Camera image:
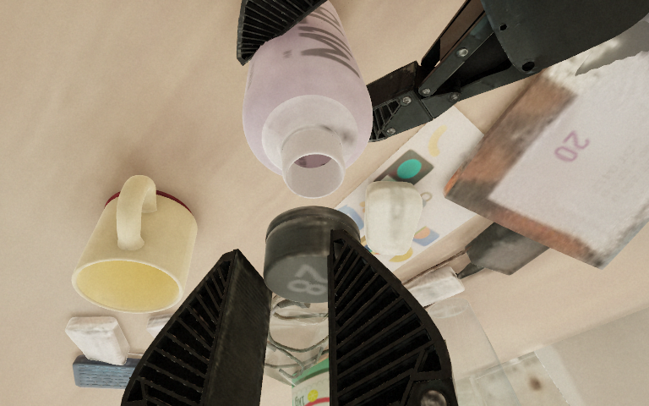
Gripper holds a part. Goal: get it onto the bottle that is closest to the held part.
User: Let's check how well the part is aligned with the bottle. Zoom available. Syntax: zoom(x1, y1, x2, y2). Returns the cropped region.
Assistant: zoom(120, 80, 360, 320)
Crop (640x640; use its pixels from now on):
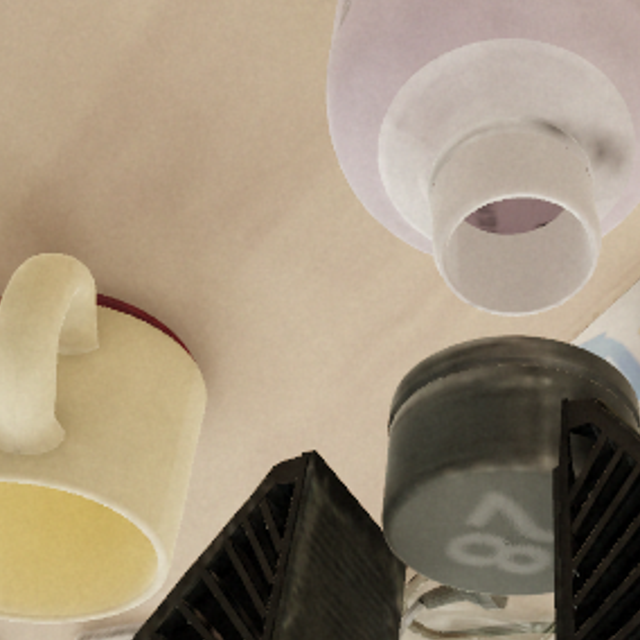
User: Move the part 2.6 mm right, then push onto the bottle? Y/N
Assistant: No. Tilt the part's tail end 5 degrees right and 4 degrees toward the camera, pivoting on its leading end. Then make that move, and slide it straight on.
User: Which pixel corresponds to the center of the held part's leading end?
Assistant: (515, 415)
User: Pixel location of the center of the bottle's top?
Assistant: (519, 256)
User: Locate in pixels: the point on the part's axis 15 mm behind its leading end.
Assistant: (513, 522)
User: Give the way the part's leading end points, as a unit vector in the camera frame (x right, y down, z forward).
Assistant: [-0.01, -0.74, 0.67]
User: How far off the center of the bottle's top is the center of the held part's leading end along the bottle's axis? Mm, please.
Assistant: 31.0 mm
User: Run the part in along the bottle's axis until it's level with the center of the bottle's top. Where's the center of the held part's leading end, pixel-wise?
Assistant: (501, 256)
